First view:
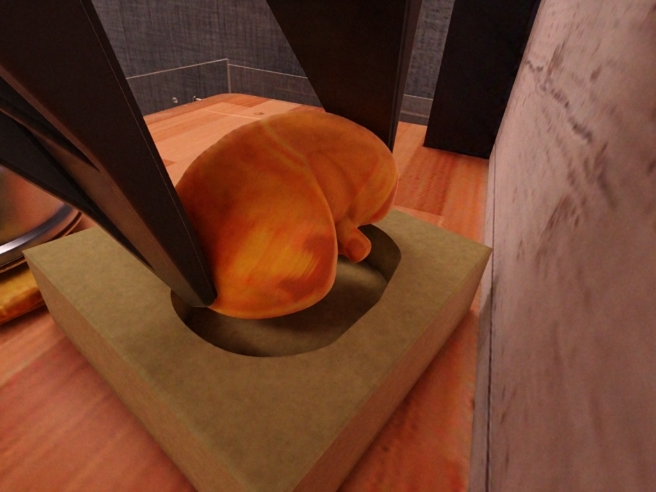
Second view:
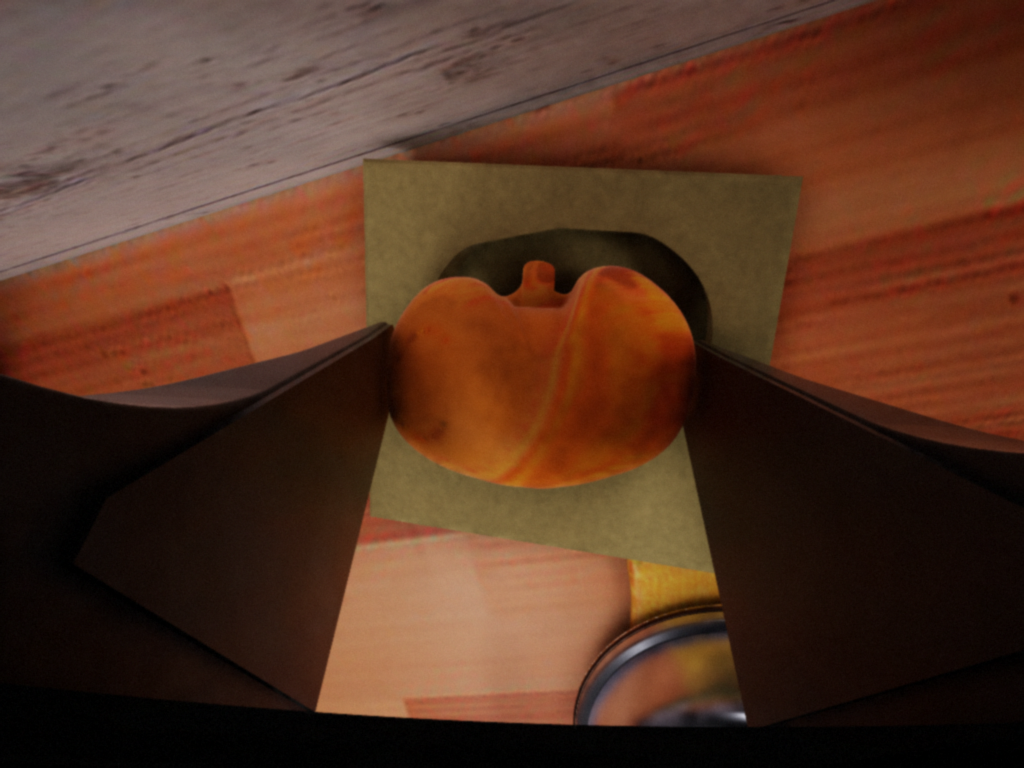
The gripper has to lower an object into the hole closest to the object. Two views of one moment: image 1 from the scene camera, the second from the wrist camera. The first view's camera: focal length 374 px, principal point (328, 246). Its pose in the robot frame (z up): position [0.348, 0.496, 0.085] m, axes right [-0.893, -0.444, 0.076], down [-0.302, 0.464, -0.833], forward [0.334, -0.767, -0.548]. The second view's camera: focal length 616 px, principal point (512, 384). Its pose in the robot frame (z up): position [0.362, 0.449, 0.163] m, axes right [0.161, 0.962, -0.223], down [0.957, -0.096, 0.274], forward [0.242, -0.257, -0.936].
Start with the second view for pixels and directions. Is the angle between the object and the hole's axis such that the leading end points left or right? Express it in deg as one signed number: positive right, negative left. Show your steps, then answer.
Leading end at (537, 372)
20 mm back along its center line: (543, 394)
If it were straight, that would be at (518, 399)
The difference has a component of 24.6 px right
At about 5.22 px/mm, that's 24.6 / 5.22 = 4.7 mm
Its back end leans asin(4.7 / 20) = 14° that way, so its leading end points left
Answer: -14
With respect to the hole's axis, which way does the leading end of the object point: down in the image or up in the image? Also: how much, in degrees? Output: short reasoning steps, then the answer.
Leading end at (537, 372)
20 mm back along its center line: (543, 394)
If it were straight, that would be at (518, 399)
The difference has a component of 5.8 px up in the image
At about 5.06 px/mm, that's 5.8 / 5.06 = 1.1 mm
Its back end leans asin(1.1 / 20) = 3° that way, so its leading end points down in the image
Answer: 3° down
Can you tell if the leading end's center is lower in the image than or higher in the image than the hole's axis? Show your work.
Leading end at (537, 372), hole at (561, 339)
Gap along the axis ≈ 8.9 mm
Pushed straight in, it lands at (544, 362)
Its miss has a component of 23.6 px down in the image
Scale that way ≈ 4.22 px/mm
Offset = 23.6 / 4.22 = 5.6 mm
Answer: Lower
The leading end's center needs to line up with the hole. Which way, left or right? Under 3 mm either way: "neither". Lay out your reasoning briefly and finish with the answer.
Leading end at (537, 372), hole at (561, 339)
Gap along the axis ≈ 8.9 mm
Pushed straight in, it lands at (544, 362)
Its miss has a component of 16.1 px left
Scale that way ≈ 4.28 px/mm
Offset = 16.1 / 4.28 = 3.8 mm
Answer: Right
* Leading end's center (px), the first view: (290, 221)
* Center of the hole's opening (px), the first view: (296, 262)
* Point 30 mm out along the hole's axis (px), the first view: (300, 154)
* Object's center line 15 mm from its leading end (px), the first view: (284, 175)
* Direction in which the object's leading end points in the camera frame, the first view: [0.02, 0.69, 0.72]
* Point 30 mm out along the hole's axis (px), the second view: (537, 373)
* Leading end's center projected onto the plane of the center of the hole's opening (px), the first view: (289, 248)
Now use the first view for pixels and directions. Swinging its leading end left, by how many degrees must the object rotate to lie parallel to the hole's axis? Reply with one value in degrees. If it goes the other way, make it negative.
+6
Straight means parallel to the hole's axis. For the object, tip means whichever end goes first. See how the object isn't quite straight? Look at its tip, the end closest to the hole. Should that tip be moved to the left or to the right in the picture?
Left
